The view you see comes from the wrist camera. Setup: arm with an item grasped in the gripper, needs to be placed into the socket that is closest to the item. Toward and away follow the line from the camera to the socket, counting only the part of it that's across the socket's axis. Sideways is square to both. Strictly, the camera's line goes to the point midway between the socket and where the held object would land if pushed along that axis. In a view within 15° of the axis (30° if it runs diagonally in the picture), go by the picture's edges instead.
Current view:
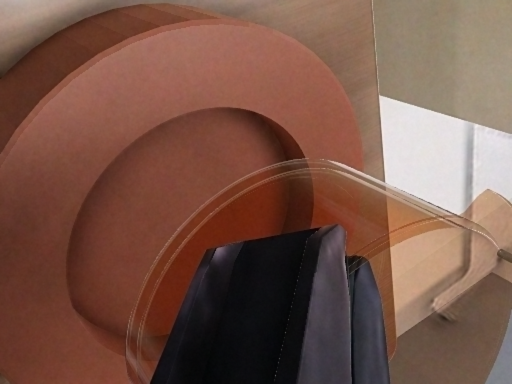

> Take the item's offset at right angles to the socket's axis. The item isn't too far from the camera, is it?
No, it isn't.
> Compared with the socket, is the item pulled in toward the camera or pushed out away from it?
Pulled in
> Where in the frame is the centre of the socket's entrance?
(205, 242)
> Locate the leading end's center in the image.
(269, 301)
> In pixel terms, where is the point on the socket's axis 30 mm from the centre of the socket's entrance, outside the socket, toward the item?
(261, 292)
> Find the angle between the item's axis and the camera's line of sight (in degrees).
51.0°
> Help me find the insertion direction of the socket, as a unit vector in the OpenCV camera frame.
[-0.56, -0.37, 0.74]
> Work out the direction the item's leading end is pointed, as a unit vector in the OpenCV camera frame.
[-0.56, -0.39, 0.73]
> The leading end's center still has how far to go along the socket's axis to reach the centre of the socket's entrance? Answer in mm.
34.7 mm
